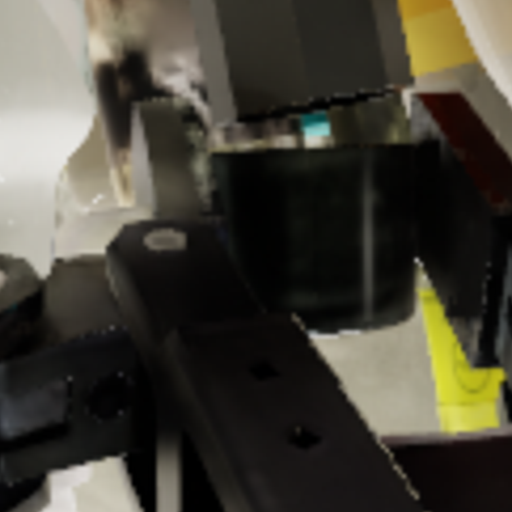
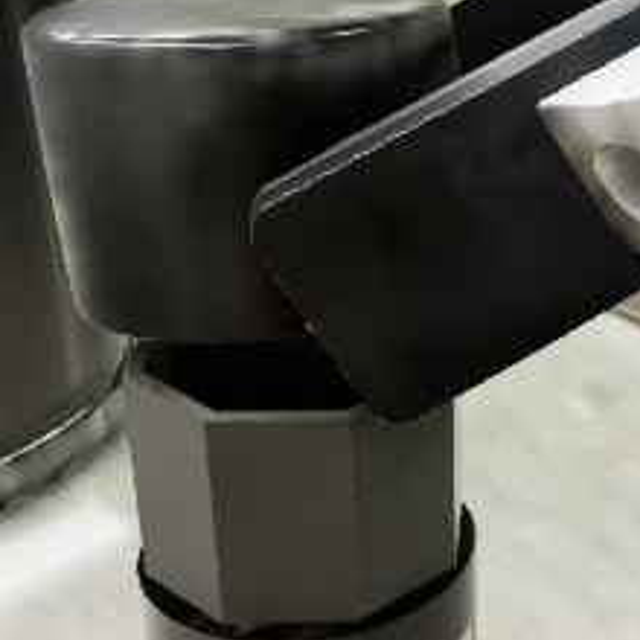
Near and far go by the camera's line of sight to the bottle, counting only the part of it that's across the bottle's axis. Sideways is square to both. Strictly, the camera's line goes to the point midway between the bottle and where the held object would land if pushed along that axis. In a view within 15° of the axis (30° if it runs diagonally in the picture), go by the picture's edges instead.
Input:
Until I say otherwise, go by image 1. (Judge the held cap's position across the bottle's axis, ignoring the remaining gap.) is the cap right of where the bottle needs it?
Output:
no
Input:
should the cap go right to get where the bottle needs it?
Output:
yes
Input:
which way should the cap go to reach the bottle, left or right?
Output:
right
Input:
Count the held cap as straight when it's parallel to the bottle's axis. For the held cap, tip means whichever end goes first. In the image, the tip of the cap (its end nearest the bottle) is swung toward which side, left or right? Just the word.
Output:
right
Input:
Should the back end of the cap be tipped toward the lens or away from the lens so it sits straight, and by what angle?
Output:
Toward the lens, 2.8°
